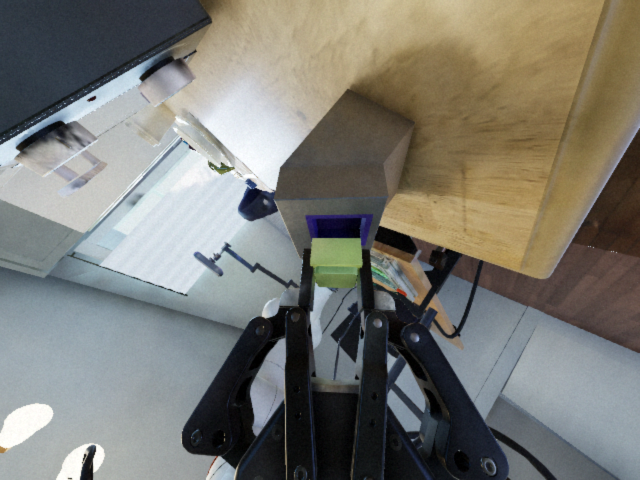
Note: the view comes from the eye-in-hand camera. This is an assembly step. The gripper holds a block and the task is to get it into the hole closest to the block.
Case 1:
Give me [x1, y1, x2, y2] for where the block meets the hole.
[260, 200, 390, 330]
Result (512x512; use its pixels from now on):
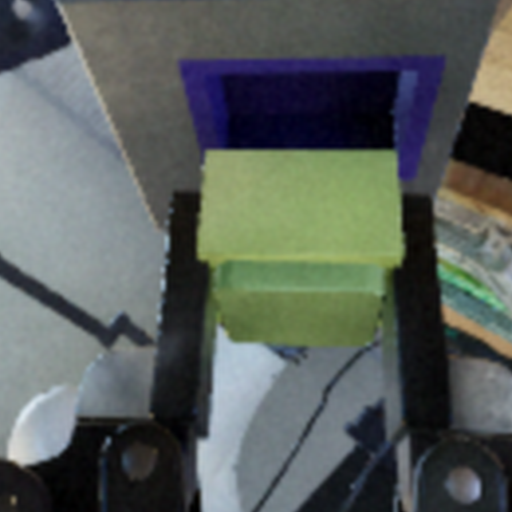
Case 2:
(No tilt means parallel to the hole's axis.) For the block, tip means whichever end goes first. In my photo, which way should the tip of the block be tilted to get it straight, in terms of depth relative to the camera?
Toward the camera
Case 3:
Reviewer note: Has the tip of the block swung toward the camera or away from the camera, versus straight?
The tip has swung 4° away from the camera.
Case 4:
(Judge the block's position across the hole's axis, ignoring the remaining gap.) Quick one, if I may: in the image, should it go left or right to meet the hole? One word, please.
right
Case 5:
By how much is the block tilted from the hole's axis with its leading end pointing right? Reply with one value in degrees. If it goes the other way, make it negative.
0
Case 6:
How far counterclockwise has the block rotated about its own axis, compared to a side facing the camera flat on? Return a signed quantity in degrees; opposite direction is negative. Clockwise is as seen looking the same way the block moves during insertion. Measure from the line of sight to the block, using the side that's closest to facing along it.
0
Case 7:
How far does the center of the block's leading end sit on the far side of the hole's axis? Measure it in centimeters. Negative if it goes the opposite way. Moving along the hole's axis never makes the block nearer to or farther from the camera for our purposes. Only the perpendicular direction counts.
0.19
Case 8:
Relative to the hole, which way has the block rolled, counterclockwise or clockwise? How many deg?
1 degree clockwise
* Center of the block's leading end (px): (300, 196)
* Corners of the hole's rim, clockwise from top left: (203, 73), (418, 70), (397, 171), (224, 171)
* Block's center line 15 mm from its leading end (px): (299, 271)
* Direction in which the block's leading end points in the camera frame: [0.05, -0.85, 0.53]
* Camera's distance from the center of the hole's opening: 14.7 cm
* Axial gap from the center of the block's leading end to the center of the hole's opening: 1.36 cm
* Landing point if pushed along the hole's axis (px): (300, 132)
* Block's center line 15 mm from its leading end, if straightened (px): (300, 273)
